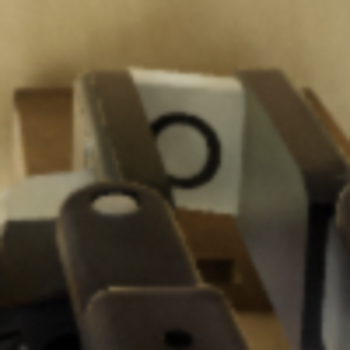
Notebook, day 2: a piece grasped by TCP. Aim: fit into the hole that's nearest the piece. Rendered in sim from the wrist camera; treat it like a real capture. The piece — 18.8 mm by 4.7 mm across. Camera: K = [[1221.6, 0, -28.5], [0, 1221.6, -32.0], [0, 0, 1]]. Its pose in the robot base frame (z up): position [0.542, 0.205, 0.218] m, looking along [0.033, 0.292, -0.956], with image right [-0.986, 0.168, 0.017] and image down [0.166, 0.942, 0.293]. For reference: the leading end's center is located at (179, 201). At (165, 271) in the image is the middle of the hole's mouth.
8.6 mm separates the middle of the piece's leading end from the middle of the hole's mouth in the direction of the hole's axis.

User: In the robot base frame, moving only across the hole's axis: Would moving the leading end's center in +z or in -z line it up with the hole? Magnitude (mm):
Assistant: +z, 4 mm
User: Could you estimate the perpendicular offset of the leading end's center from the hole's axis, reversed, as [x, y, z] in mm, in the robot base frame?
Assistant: [2.2, -0.4, 4.3]
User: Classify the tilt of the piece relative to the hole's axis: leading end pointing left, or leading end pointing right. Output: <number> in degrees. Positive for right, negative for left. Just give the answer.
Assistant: 1
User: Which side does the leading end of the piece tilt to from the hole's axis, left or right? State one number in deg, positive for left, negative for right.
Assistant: -1
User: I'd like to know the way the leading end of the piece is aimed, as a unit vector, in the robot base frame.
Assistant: [0.16, 0.99, -0.01]
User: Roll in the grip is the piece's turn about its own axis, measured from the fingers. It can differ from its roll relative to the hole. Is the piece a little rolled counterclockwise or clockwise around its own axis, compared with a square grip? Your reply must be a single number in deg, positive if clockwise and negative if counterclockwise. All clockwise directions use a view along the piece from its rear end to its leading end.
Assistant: 17
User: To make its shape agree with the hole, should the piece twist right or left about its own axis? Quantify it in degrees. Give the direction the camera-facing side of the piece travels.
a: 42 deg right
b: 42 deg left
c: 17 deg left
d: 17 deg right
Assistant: d
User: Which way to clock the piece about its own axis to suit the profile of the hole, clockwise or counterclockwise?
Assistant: Counterclockwise
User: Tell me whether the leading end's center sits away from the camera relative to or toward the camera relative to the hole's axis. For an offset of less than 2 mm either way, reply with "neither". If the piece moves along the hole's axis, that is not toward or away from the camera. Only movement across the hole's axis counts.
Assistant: Away
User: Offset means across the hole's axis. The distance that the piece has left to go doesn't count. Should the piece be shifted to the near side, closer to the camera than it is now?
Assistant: Yes
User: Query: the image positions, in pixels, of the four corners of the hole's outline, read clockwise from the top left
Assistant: (89, 259), (234, 258), (244, 283), (94, 284)
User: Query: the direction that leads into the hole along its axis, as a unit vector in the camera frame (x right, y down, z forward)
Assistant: [-0.01, 0.96, 0.29]
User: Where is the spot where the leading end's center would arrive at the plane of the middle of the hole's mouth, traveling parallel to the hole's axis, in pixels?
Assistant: (176, 255)
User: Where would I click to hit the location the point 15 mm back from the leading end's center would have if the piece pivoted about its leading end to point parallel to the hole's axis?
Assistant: (185, 104)
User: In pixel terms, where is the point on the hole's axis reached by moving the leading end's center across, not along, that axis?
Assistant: (169, 216)
